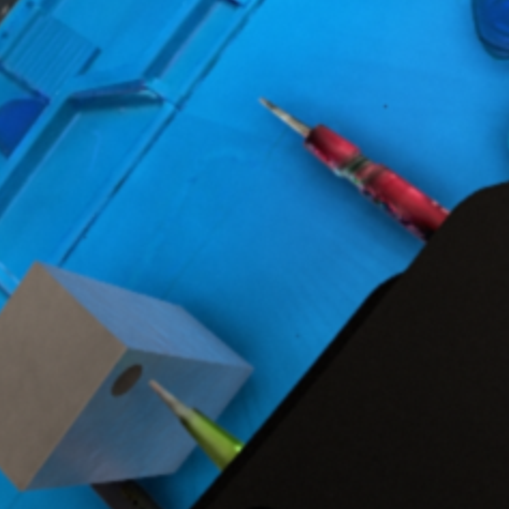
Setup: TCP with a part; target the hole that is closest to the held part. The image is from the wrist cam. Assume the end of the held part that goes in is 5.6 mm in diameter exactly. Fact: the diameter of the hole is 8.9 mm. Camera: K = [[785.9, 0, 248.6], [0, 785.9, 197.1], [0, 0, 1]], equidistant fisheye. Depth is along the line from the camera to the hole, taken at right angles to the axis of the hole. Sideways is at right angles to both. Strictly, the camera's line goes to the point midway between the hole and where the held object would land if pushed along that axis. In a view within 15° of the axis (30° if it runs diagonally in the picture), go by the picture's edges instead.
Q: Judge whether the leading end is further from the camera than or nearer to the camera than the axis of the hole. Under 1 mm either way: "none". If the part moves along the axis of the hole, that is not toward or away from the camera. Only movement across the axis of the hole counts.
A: Further
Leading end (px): (150, 381)
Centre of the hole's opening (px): (127, 380)
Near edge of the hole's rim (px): (120, 374)
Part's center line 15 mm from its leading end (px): (200, 428)
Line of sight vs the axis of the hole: 66°
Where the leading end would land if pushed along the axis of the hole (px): (140, 372)
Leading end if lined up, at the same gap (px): (136, 389)
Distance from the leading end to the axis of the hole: 4.1 mm
